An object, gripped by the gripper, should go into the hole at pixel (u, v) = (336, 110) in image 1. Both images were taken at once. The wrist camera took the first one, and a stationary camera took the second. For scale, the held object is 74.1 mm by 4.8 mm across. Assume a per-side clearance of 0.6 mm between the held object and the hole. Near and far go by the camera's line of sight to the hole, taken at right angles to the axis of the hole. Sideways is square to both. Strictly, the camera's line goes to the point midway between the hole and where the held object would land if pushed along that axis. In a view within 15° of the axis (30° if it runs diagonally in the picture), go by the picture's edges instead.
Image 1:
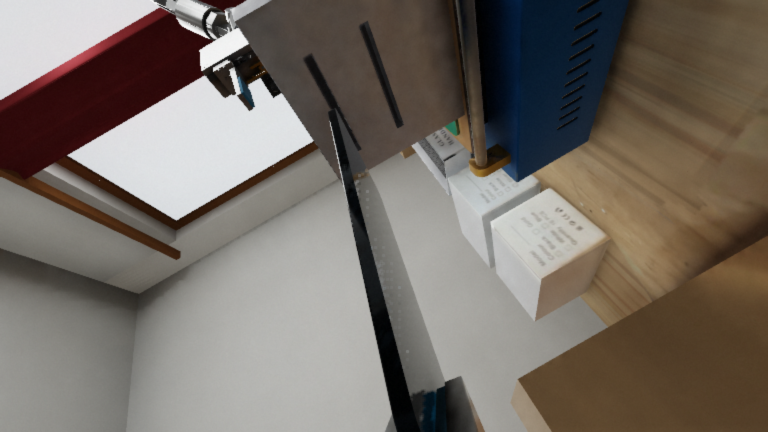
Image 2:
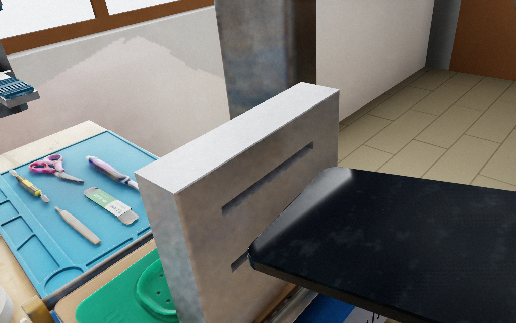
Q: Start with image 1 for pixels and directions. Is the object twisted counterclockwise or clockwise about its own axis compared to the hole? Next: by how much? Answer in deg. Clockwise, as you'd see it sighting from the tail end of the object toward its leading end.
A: 1° clockwise
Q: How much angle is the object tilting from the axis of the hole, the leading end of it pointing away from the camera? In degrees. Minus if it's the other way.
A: 6
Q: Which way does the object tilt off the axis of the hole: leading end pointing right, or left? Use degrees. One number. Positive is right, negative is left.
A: 7
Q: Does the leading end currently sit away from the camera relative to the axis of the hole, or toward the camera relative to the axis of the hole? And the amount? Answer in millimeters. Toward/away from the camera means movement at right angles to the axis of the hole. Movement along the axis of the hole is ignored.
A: 20.0 mm away
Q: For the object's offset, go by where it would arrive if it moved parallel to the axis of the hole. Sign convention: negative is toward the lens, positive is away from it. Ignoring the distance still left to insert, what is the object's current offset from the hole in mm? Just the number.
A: 20.0
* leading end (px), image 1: [356, 155]
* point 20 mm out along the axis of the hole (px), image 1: [345, 124]
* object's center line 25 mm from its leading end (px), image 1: [362, 177]
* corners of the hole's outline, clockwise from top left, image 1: [302, 58], [311, 53], [361, 149], [354, 153]
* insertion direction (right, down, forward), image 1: [-0.38, -0.66, 0.65]
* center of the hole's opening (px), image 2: [272, 174]
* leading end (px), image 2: [290, 207]
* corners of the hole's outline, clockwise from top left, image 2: [221, 207], [312, 140], [313, 149], [222, 217]
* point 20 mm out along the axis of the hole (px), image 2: [304, 187]
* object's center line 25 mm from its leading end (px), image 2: [343, 219]
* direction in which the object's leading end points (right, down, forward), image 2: [-0.80, -0.12, 0.59]
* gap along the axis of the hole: 26.6 mm
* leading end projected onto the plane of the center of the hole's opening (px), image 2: [246, 187]
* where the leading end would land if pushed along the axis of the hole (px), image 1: [344, 136]
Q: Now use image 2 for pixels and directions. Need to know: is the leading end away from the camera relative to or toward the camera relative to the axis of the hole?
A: toward
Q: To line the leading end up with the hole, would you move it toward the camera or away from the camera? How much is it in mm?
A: 17.2 mm away
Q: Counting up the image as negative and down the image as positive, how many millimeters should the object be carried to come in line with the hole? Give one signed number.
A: -11.2 mm
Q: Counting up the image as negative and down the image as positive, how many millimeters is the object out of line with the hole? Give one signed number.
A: +11.2 mm
